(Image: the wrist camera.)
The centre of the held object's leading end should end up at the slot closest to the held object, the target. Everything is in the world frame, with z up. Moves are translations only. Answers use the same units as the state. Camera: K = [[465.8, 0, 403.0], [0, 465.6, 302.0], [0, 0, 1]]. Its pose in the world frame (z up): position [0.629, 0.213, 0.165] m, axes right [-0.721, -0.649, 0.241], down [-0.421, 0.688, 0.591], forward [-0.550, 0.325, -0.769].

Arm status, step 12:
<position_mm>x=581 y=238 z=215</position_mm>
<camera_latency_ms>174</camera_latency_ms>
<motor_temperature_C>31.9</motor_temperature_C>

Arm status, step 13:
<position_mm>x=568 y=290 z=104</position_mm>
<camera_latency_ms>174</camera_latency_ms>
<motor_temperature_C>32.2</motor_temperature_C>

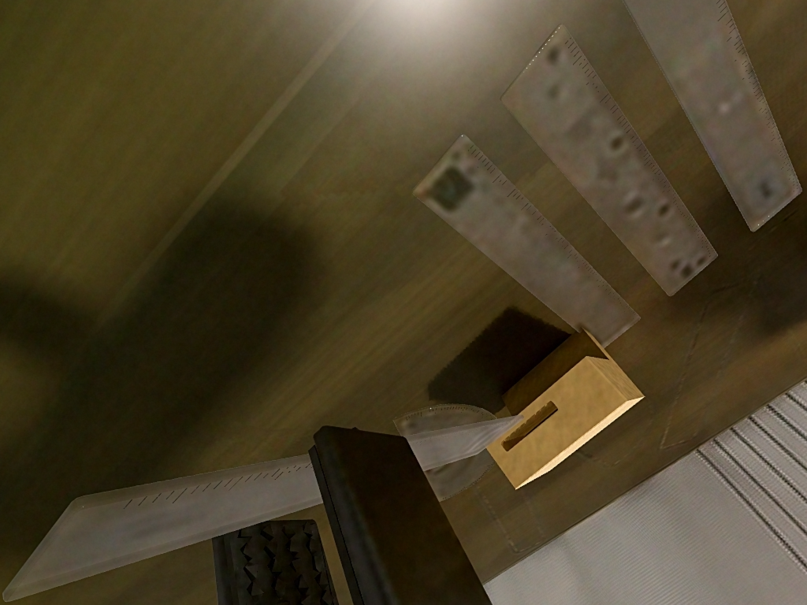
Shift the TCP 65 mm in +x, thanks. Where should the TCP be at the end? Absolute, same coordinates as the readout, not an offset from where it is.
x=633 y=290 z=104

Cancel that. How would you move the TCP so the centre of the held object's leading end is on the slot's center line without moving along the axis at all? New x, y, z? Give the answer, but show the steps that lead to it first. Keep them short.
Now at x=568 y=290 z=104
Move by x=-1 y=-7 z=2
x: 568 - 1 = 567
y: 290 - 7 = 283
z: 104 + 2 = 106
=> x=567 y=283 z=106
